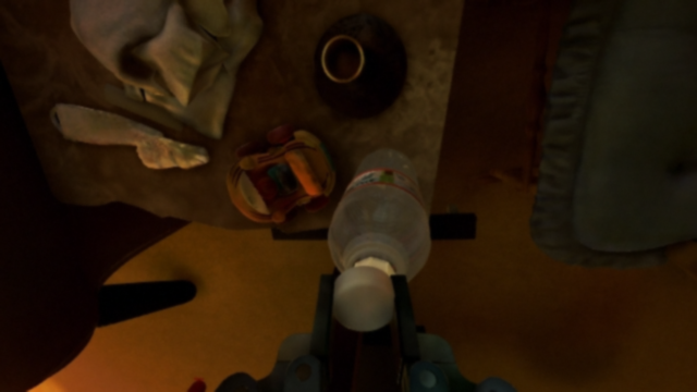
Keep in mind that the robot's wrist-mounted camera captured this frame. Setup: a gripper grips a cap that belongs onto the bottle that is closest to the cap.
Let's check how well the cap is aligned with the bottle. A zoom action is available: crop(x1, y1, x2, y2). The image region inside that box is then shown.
crop(320, 220, 430, 330)
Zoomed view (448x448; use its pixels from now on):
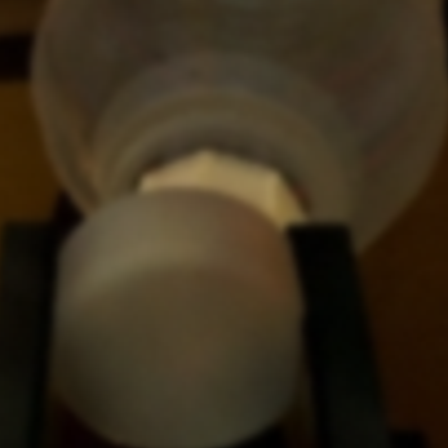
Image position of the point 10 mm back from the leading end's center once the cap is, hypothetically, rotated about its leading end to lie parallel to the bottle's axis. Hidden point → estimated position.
(165, 354)
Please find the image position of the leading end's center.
(176, 290)
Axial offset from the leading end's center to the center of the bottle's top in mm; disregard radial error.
6 mm
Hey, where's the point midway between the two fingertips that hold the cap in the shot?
(175, 282)
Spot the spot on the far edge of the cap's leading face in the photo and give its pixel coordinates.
(162, 387)
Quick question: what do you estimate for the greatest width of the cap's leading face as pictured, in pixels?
252
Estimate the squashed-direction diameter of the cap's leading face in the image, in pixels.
201
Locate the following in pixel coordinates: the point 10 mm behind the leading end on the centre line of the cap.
(179, 356)
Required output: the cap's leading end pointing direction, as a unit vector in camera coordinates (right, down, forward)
[0.02, -0.37, 0.93]
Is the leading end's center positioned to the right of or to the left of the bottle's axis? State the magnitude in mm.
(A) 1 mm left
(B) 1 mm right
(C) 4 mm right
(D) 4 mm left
D
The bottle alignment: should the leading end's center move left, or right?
right
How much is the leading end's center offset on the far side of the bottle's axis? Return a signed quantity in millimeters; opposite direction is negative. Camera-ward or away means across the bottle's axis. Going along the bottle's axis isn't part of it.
-1
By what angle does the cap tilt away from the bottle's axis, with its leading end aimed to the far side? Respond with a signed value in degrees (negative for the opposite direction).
0
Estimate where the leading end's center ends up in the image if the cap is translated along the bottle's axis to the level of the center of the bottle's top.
(182, 256)
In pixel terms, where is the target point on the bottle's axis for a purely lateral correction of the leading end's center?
(207, 302)
